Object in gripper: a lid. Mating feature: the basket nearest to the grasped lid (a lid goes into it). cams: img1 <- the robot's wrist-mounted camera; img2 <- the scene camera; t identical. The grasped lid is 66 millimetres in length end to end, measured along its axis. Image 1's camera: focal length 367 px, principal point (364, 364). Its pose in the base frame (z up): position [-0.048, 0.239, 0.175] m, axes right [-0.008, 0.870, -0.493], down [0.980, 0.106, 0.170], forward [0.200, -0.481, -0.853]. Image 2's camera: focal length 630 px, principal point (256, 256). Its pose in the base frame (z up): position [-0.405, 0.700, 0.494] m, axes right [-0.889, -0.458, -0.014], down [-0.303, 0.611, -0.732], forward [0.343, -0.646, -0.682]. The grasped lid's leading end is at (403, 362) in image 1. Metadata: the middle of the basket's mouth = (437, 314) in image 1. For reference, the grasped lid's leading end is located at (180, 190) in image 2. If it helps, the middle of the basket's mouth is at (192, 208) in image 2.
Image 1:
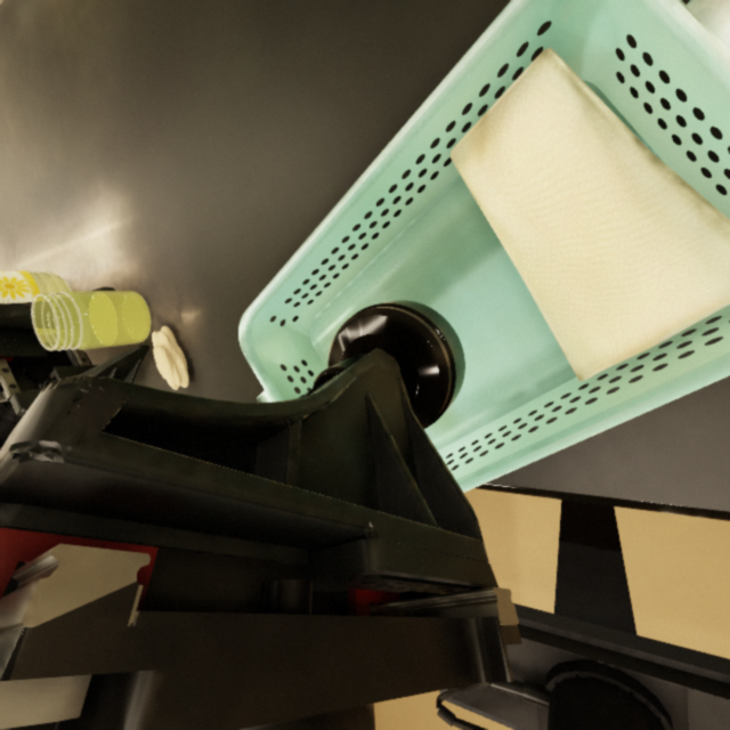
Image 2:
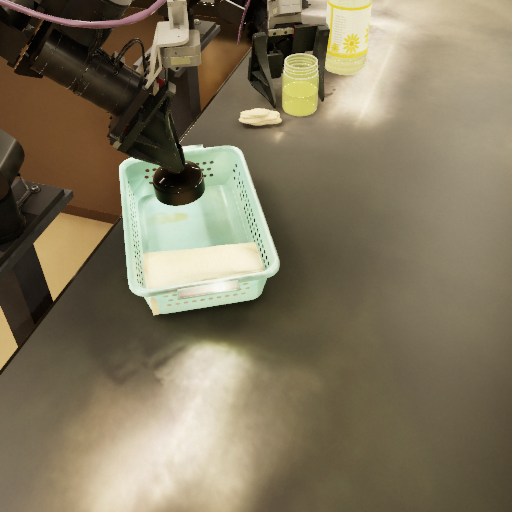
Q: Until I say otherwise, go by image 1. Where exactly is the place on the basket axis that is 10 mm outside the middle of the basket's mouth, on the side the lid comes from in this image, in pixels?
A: (431, 315)
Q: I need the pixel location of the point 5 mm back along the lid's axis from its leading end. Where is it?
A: (399, 364)
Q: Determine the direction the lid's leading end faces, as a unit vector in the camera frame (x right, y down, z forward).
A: [0.46, -0.23, 0.86]
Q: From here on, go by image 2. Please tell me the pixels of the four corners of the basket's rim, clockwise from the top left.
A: (121, 159), (237, 145), (278, 269), (133, 291)
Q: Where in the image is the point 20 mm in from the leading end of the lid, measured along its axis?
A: (177, 178)
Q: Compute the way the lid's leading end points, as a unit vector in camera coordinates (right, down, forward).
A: [0.08, 0.72, 0.68]
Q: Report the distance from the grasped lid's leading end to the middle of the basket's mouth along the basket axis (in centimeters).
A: 1.18 cm
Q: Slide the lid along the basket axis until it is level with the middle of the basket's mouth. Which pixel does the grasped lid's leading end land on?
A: (181, 197)
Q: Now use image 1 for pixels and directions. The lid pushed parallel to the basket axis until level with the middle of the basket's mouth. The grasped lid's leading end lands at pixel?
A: (411, 359)
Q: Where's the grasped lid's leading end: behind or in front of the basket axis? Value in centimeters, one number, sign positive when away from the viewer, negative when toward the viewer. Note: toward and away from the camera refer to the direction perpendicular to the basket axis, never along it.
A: 2.15
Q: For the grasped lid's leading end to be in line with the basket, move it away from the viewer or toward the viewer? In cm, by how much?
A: toward, 2.15 cm
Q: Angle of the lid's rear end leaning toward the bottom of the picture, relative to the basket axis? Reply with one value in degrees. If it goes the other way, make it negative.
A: 4
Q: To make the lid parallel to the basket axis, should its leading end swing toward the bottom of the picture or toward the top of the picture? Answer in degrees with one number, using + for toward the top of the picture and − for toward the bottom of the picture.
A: -4
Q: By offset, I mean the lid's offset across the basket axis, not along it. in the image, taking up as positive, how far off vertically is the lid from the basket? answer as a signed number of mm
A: -19.0 mm
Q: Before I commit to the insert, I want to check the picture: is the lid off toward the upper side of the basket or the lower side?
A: It's off toward the lower side in the picture.
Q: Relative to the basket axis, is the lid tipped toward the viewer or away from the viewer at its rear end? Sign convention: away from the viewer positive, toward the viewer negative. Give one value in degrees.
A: -1
